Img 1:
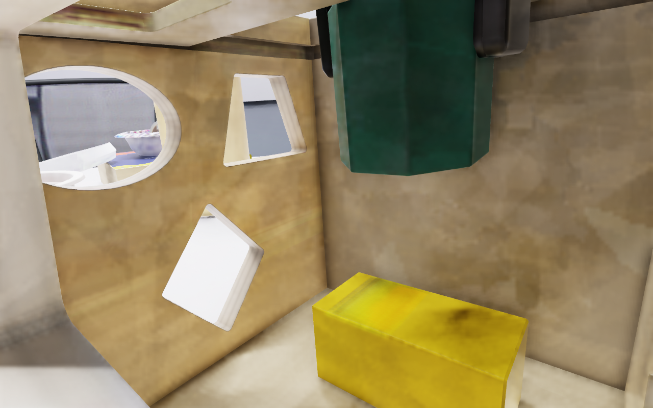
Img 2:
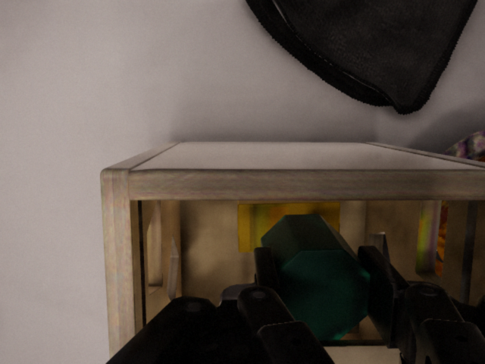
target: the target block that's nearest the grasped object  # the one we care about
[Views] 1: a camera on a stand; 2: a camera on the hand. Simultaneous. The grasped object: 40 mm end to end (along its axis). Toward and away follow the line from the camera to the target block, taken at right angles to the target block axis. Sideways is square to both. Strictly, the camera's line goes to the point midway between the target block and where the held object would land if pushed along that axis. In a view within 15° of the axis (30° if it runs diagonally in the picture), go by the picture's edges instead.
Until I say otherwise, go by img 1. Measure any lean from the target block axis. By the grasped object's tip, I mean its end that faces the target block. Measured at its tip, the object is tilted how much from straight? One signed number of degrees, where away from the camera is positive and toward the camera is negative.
+4°

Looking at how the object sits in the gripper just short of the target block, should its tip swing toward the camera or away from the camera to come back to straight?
Its tip should swing 4° toward the camera.

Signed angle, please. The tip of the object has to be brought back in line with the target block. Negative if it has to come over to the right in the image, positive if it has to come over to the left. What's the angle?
2°

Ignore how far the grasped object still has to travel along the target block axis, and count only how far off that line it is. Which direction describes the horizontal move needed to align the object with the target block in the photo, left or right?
Right

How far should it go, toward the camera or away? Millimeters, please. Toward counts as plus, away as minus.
+2.1 mm
